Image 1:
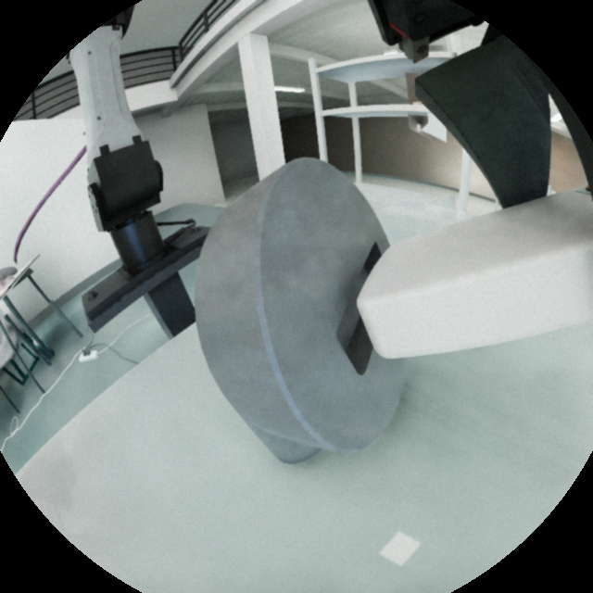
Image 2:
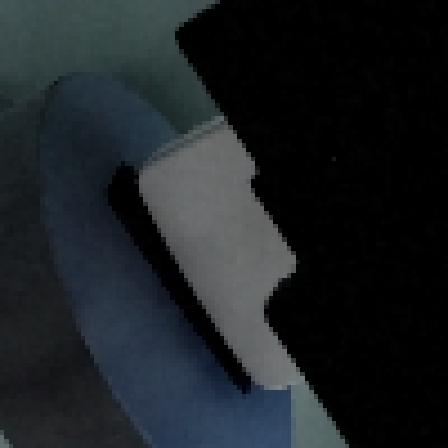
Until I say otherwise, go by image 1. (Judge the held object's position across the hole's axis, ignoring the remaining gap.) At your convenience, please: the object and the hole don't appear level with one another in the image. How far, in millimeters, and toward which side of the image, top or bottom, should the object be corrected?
Toward the bottom, 1.8 mm
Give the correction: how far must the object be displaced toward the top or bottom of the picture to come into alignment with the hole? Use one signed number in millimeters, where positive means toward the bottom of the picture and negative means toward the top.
+1.8 mm
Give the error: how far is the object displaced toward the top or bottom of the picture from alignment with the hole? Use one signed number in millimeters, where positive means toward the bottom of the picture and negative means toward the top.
-1.8 mm
